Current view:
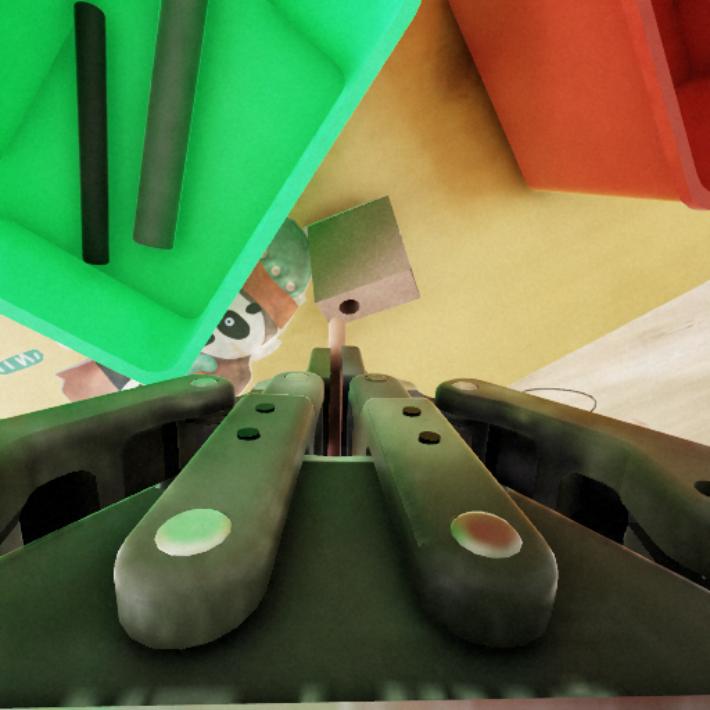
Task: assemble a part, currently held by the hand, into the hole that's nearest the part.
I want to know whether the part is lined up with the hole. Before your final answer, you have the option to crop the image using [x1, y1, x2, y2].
[250, 270, 390, 410]
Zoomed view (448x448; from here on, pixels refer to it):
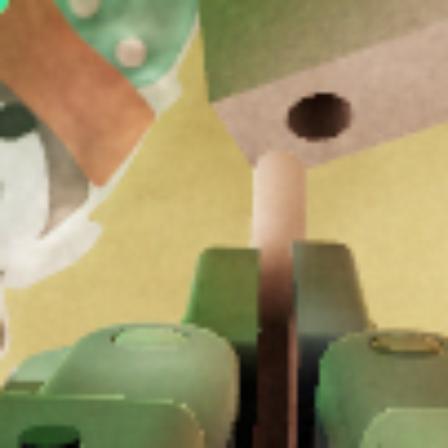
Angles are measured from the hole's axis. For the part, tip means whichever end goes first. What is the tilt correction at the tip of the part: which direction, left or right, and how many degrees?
Left, 7°
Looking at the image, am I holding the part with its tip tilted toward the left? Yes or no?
No
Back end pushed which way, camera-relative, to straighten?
Away from the camera.
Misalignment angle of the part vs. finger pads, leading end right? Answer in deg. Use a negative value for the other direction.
1
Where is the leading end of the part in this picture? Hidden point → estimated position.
[281, 161]
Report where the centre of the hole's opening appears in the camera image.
[319, 117]
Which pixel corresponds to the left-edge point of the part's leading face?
[255, 162]
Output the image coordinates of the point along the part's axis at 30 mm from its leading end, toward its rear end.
[274, 385]
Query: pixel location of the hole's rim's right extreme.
[354, 112]
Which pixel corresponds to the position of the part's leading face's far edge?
[284, 178]
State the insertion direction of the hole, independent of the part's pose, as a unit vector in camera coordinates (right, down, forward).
[-0.13, -0.80, 0.59]
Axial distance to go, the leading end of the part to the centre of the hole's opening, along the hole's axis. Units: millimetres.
6.0 mm
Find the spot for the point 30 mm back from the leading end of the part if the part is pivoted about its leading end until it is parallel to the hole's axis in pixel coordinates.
[313, 388]
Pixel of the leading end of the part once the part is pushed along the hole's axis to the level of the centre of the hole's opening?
[276, 122]
